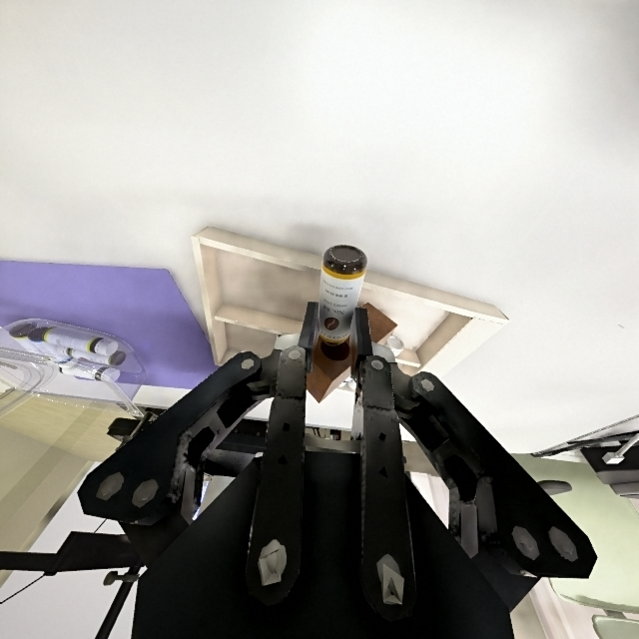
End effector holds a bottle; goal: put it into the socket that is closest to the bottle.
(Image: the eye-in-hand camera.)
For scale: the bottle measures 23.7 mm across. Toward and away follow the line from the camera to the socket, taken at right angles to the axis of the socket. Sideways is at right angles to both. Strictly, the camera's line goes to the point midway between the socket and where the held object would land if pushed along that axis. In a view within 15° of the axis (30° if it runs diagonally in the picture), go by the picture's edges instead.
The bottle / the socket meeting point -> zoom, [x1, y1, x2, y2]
[280, 190, 470, 380]
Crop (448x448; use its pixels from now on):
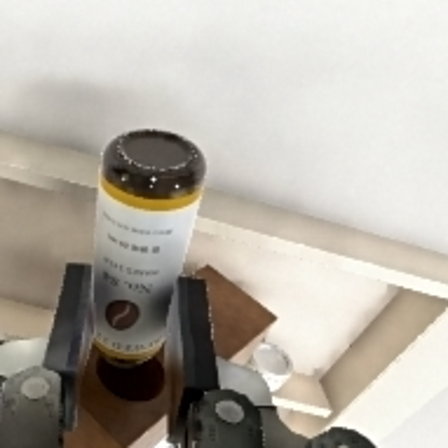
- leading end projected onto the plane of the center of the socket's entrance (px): (115, 364)
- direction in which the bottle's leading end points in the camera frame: [-0.06, 0.68, 0.73]
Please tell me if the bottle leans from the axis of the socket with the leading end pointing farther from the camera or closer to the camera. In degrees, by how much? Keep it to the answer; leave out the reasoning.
6.9° farther
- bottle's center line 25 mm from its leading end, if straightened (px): (149, 291)
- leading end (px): (123, 347)
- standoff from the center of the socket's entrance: 8.8 mm
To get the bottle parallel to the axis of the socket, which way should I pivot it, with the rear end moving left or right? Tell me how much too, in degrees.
9.5° right
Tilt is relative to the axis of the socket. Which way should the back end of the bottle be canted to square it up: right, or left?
It should be canted right.
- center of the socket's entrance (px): (131, 370)
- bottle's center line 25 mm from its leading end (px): (132, 292)
